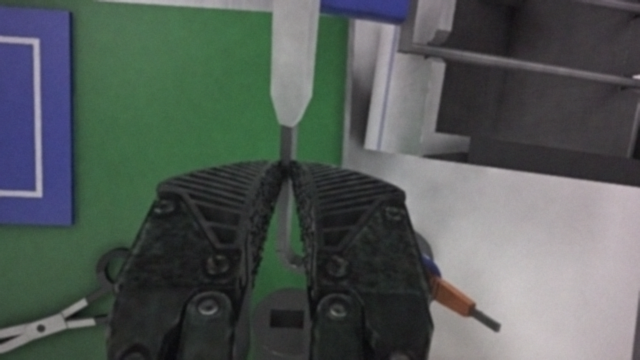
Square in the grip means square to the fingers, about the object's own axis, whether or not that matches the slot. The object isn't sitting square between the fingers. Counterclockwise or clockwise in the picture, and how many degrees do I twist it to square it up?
Counterclockwise, 25°
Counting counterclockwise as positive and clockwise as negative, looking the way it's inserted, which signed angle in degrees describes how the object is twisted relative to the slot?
-25°
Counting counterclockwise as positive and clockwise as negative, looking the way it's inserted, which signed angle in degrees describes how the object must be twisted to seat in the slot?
25°
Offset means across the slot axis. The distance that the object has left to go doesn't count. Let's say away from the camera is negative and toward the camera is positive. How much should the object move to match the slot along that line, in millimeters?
+3.6 mm
